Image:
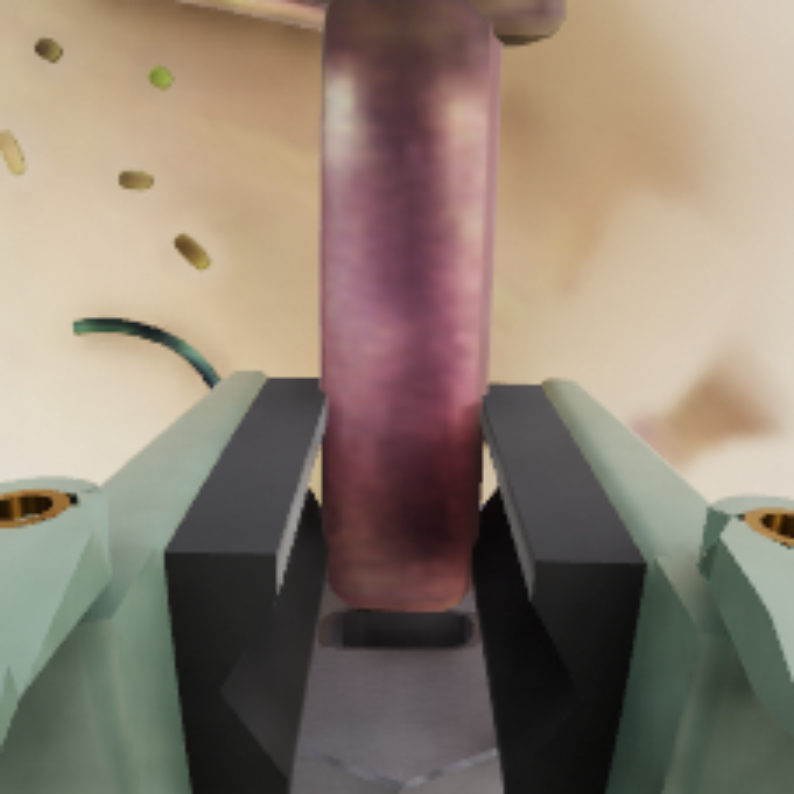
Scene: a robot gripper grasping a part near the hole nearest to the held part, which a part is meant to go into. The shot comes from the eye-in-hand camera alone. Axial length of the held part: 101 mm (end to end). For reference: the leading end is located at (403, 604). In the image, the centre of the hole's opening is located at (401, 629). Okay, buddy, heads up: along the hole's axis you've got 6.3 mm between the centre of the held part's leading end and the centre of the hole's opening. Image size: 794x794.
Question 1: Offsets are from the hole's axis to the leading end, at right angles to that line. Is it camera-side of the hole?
Yes.
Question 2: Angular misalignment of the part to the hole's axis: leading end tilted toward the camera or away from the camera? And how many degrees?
0°
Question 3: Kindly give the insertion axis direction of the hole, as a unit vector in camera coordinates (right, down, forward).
[0.00, 0.89, 0.46]
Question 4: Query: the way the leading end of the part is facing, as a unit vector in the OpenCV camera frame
[-0.01, 0.89, 0.46]
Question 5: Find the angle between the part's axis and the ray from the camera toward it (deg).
62°
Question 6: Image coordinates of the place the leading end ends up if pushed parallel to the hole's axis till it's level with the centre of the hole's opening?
(403, 648)
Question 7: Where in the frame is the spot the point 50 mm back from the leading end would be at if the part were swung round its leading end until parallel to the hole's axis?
(406, 181)
